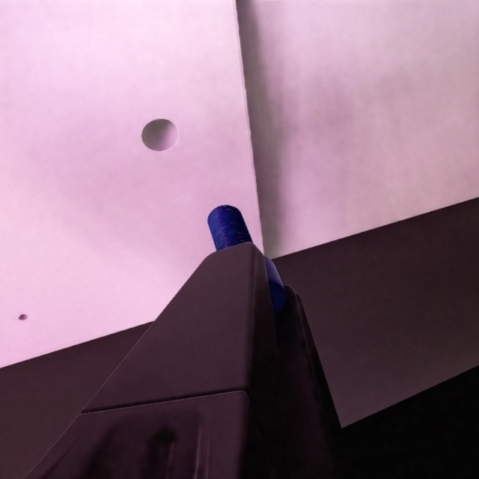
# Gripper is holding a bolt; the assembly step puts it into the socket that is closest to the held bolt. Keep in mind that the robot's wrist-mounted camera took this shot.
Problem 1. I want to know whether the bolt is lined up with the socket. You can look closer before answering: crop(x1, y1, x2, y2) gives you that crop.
crop(70, 100, 250, 280)
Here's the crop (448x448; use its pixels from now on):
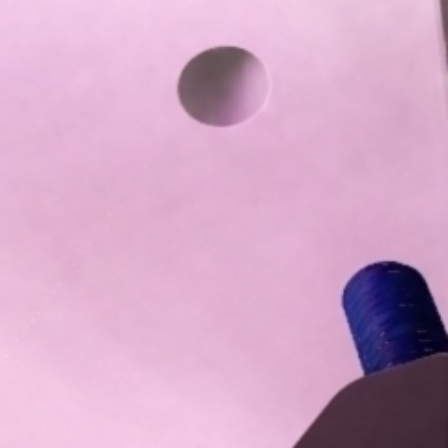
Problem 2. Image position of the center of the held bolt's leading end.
(384,294)
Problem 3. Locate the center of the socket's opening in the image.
(224,88)
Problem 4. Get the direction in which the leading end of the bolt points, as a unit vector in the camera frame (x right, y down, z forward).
[-0.23, -0.61, 0.76]
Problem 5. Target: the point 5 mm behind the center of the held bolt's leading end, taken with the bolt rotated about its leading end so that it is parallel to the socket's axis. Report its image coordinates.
(398,329)
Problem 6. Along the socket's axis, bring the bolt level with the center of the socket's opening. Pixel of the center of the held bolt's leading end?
(333,161)
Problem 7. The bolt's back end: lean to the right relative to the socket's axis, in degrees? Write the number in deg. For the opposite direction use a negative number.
-1
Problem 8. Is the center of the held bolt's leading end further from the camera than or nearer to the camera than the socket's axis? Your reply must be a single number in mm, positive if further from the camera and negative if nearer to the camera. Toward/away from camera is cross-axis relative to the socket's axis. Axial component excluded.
13
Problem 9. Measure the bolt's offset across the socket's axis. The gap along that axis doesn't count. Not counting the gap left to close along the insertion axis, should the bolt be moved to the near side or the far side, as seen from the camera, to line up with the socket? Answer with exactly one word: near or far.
near
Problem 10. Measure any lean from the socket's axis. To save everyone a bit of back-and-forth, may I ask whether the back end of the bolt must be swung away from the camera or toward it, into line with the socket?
Away
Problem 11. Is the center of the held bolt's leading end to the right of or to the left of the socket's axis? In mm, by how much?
8 mm right
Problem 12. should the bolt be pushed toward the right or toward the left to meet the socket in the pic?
toward the left
